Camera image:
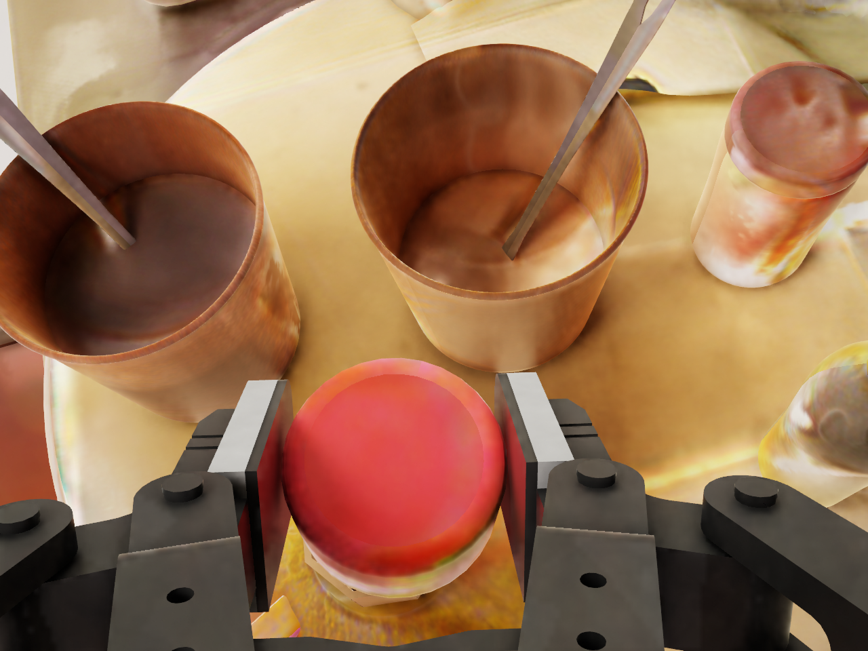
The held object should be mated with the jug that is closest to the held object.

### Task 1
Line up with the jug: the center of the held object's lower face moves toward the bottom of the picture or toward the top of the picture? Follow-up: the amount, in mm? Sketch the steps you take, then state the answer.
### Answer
Leading end at (397, 494), jug at (372, 522)
Gap along the axis ≈ 21.6 mm
Pushed straight on, it lands at (410, 517)
Its miss has a component of 3.6 px toward the top of the picture
Scale that way ≈ 5.06 px/mm
Offset = 3.6 / 5.06 = 0.7 mm
Final answer: 0.7 mm down
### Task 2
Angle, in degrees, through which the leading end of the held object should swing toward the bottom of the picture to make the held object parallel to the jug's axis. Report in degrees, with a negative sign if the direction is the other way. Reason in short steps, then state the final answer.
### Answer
Leading end at (397, 494)
20 mm back along its center line: (394, 460)
If it were straight, that would be at (381, 467)
The difference has a component of 7.2 px toward the top of the picture
At about 6.27 px/mm, that's 7.2 / 6.27 = 1.1 mm
Its rear end leans asin(1.1 / 20) = 3° that way, so its leading end points toward the bottom of the picture
Final answer: -3
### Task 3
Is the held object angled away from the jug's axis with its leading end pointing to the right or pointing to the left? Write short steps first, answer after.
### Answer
Leading end at (397, 494)
20 mm back along its center line: (394, 460)
If it were straight, that would be at (381, 467)
The difference has a component of 13.3 px to the right
At about 6.34 px/mm, that's 13.3 / 6.34 = 2.1 mm
Its rear end leans asin(2.1 / 20) = 6° that way, so its leading end points to the left
Final answer: left
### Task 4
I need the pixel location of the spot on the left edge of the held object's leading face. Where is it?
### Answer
(295, 493)
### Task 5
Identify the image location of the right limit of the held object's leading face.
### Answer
(498, 495)
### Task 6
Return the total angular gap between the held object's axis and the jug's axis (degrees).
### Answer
7
